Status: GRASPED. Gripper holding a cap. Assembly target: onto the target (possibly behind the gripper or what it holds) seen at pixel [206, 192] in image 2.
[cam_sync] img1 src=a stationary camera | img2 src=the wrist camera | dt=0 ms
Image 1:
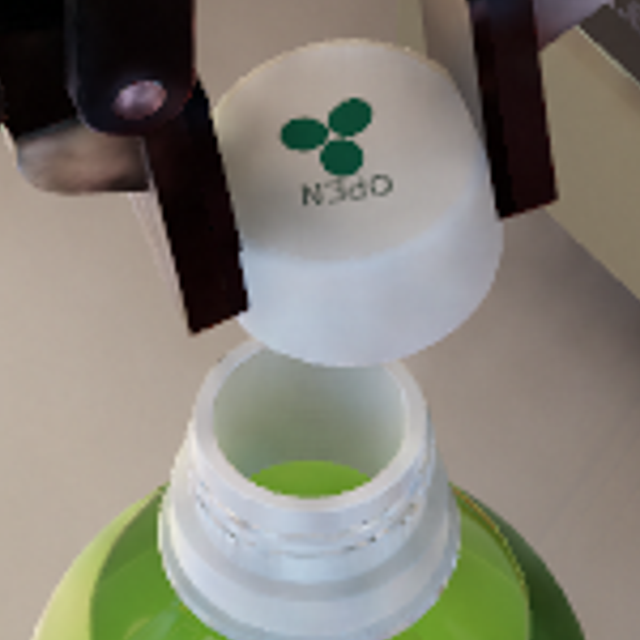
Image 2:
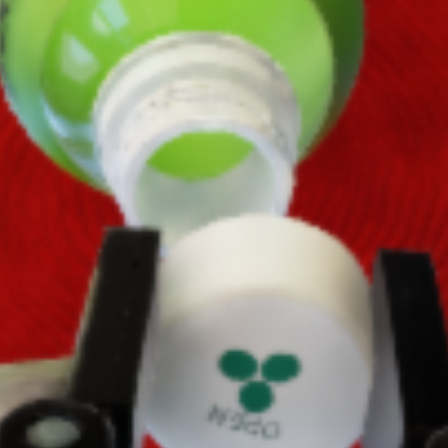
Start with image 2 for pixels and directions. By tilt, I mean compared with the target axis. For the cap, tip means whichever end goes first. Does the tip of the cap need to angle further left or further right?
Further left
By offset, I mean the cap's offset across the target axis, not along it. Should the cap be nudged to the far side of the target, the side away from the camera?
No
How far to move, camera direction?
2.3 mm toward the camera.
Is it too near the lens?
No
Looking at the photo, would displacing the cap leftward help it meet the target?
Yes
